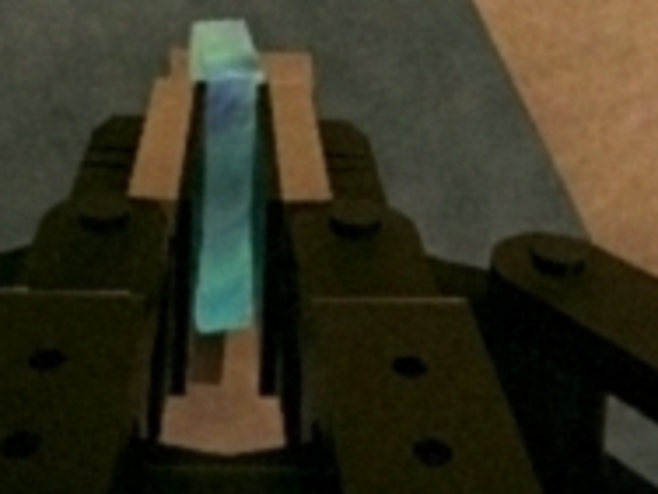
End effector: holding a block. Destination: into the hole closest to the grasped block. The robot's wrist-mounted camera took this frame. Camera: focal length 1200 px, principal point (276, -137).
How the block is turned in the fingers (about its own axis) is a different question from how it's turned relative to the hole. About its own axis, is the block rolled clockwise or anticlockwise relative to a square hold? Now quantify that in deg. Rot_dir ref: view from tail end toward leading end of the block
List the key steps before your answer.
Across its leading end, its midline runs from (190, 297) to (240, 292)
Square in the fingers, that would run from (190, 294) to (241, 295)
So it's rolled about 11° anticlockwise
Answer: 11° anticlockwise
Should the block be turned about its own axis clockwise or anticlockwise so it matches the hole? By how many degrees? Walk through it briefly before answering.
Across its leading end, its midline runs from (190, 297) to (240, 292)
Matched to the hole, that would run from (190, 294) to (241, 295)
So it's rolled about 10° anticlockwise
Answer: 10° clockwise
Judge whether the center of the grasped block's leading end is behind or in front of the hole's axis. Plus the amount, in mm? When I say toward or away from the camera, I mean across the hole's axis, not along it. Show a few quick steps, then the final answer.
Leading end at (215, 294), hole at (198, 341)
Gap along the axis ≈ 14.1 mm
Pushed straight in, it lands at (210, 367)
Its miss has a component of 24.7 px toward the viewer
Scale that way ≈ 5.09 px/mm
Offset = 24.7 / 5.09 = 4.9 mm
Answer: 4.9 mm in front
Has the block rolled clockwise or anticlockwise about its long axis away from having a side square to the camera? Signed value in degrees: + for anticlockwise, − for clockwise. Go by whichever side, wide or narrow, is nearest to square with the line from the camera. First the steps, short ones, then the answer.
Across its leading end, its midline runs from (190, 297) to (240, 292)
Square to the camera, that would run from (190, 294) to (241, 295)
So it's rolled about 12° anticlockwise
Answer: 12
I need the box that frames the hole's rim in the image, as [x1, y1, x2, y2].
[166, 301, 228, 384]
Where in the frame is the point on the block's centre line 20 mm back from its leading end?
(220, 183)
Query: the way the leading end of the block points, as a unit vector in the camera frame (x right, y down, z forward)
[-0.05, 0.92, 0.39]
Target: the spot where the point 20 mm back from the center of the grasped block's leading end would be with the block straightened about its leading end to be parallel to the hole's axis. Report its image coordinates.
(224, 184)
